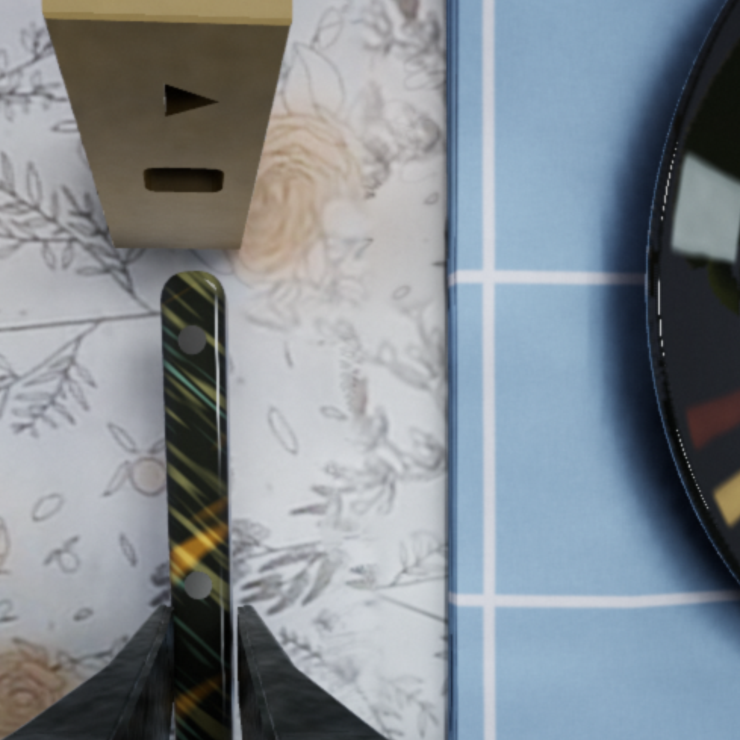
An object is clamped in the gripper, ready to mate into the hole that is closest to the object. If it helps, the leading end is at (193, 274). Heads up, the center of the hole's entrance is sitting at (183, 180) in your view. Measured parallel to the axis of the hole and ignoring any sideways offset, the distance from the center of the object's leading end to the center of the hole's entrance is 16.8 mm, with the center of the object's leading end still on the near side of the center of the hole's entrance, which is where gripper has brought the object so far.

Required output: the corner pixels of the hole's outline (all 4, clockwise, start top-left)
(142, 167), (224, 168), (222, 192), (145, 191)
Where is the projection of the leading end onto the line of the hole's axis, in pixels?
(184, 272)
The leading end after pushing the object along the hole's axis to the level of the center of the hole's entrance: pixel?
(193, 184)
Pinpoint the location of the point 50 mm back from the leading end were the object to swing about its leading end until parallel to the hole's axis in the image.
(196, 536)
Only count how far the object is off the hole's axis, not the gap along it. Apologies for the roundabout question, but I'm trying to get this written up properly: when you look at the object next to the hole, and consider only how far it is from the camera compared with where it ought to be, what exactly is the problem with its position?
It's too far from the camera
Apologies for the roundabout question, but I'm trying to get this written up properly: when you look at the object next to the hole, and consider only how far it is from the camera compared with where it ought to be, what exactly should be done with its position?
Move it closer to the camera
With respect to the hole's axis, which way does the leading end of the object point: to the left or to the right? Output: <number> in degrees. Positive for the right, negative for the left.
-1
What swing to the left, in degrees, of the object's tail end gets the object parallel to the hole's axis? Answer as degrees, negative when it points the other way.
1
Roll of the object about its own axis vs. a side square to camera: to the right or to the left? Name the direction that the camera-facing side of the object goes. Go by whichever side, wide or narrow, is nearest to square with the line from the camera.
Left
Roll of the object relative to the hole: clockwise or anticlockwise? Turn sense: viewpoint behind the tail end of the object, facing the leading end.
Anticlockwise
